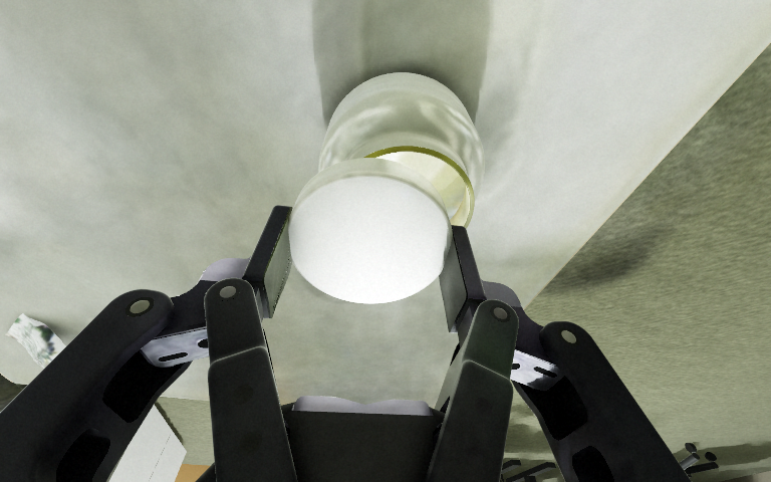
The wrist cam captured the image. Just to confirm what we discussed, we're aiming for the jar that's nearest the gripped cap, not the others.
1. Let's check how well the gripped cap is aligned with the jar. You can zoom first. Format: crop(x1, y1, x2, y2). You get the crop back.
crop(250, 0, 580, 330)
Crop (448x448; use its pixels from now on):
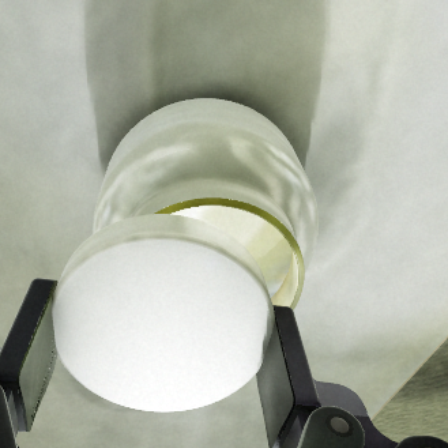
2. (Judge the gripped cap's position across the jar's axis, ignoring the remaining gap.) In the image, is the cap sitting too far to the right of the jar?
No
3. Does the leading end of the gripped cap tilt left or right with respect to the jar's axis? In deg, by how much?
1° left
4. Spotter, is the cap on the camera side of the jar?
No
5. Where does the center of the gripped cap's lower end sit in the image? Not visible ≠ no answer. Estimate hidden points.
(163, 312)
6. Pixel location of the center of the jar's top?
(208, 289)
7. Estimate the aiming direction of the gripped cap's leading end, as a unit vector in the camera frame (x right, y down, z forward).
[-0.01, -0.61, 0.79]
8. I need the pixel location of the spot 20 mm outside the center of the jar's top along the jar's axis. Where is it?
(211, 333)
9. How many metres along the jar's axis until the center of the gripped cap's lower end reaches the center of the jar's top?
0.0056 m
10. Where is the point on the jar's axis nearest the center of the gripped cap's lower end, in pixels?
(208, 300)
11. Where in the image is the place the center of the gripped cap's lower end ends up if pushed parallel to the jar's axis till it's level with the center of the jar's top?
(164, 301)
